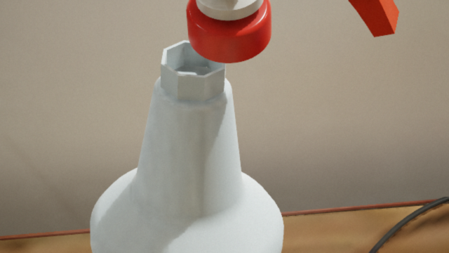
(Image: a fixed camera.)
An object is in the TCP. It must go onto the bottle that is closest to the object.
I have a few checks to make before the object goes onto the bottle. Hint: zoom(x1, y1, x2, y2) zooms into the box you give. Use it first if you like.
zoom(120, 0, 350, 230)
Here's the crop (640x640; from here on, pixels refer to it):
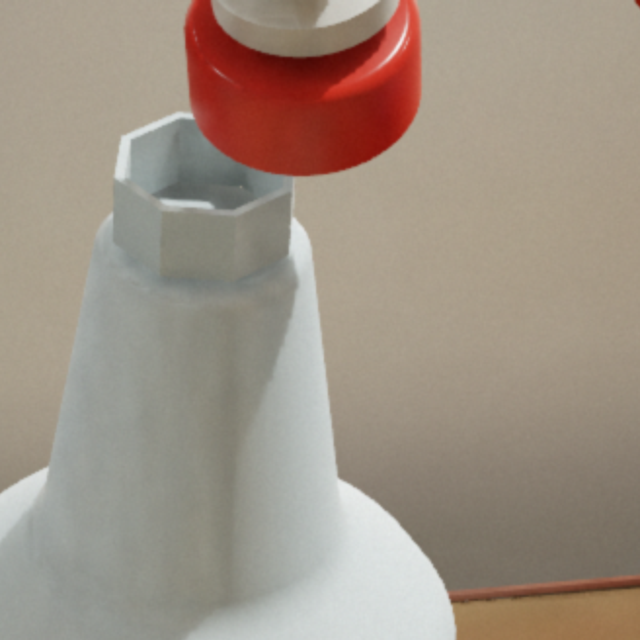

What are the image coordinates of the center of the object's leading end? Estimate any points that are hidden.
[305, 90]

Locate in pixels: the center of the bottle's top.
[206, 163]

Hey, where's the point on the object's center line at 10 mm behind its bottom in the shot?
[302, 40]

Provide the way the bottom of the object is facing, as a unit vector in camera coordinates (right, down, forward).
[0.04, 0.64, 0.76]

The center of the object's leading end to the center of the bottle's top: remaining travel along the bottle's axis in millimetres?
15.6 mm

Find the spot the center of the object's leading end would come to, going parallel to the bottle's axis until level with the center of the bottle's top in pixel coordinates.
[300, 181]

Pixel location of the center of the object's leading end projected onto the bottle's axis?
[209, 72]

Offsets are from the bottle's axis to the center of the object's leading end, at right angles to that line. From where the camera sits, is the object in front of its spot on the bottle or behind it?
in front

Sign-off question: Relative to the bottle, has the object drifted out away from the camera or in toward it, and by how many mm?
In toward the camera, 3.5 mm

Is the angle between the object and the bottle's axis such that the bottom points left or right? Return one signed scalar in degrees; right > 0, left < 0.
4.5

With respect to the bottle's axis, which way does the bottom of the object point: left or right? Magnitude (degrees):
right, 4.5 deg

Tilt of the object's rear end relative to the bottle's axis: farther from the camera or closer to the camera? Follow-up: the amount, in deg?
closer, 13.4 deg

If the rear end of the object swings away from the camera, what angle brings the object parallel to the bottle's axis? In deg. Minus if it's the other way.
13.4

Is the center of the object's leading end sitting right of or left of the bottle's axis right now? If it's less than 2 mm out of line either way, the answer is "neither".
right
